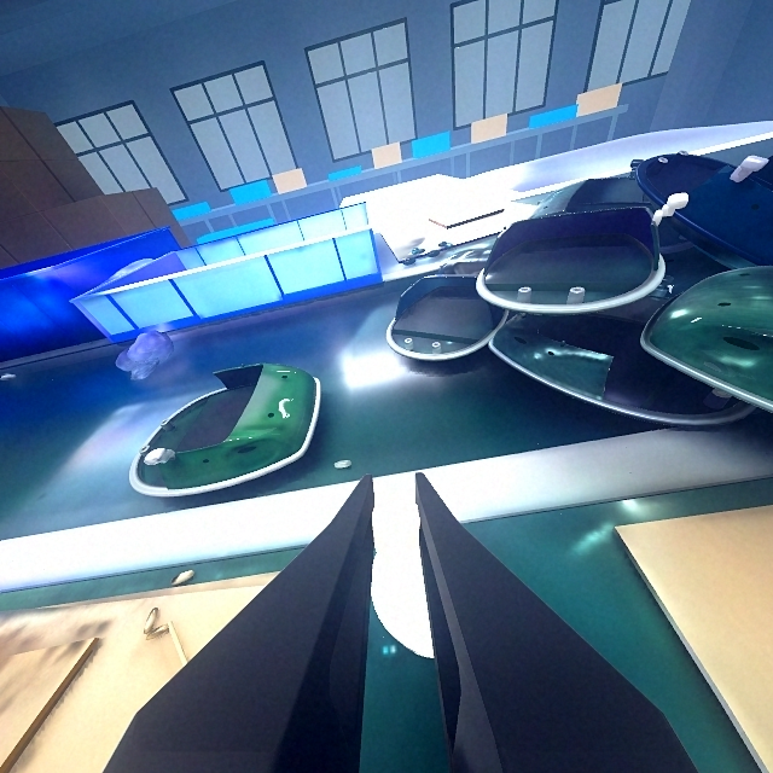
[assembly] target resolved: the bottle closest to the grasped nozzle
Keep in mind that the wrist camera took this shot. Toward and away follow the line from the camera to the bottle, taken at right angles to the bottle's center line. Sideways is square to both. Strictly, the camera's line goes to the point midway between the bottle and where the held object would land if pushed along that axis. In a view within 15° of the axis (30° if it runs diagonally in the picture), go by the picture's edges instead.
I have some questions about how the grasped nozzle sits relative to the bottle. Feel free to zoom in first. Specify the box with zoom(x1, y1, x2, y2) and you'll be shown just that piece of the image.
zoom(320, 450, 460, 590)
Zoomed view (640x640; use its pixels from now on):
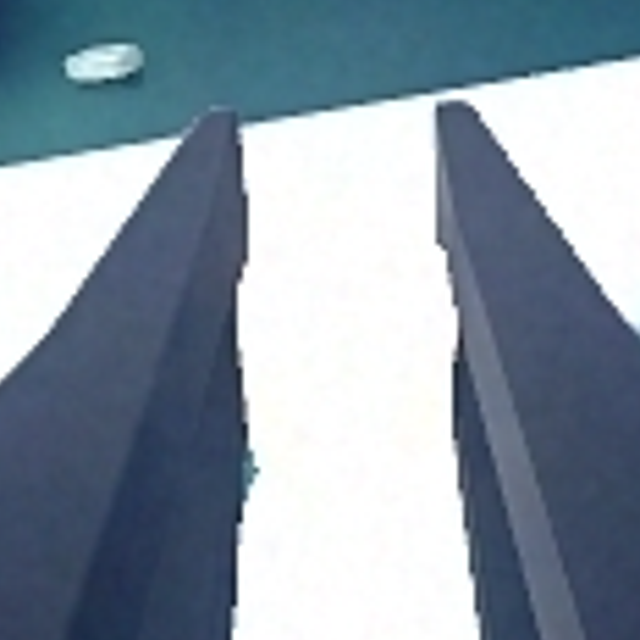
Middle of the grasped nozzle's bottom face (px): (352, 416)
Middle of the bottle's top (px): (429, 490)
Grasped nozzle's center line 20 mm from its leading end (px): (338, 280)
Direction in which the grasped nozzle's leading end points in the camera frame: [0.07, 0.82, 0.57]
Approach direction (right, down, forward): [0.19, 0.74, 0.64]
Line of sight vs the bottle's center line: 18°
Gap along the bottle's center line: 4.2 mm
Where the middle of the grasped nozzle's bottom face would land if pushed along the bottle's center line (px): (360, 435)
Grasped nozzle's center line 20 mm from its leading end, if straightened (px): (305, 312)
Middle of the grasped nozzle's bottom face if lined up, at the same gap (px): (422, 473)

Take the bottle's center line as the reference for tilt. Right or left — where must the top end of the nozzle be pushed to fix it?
It must be pushed to the left.

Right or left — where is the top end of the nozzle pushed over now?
It is pushed over to the right.

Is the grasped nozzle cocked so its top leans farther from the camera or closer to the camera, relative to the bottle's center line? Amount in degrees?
3° farther

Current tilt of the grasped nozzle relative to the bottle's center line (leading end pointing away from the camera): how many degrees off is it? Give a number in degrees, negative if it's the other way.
-3

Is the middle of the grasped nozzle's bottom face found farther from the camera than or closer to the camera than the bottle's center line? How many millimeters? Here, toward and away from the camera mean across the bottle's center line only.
6.2 mm farther

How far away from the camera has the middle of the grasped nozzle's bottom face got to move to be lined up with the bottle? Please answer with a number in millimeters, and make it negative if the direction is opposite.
-6.2
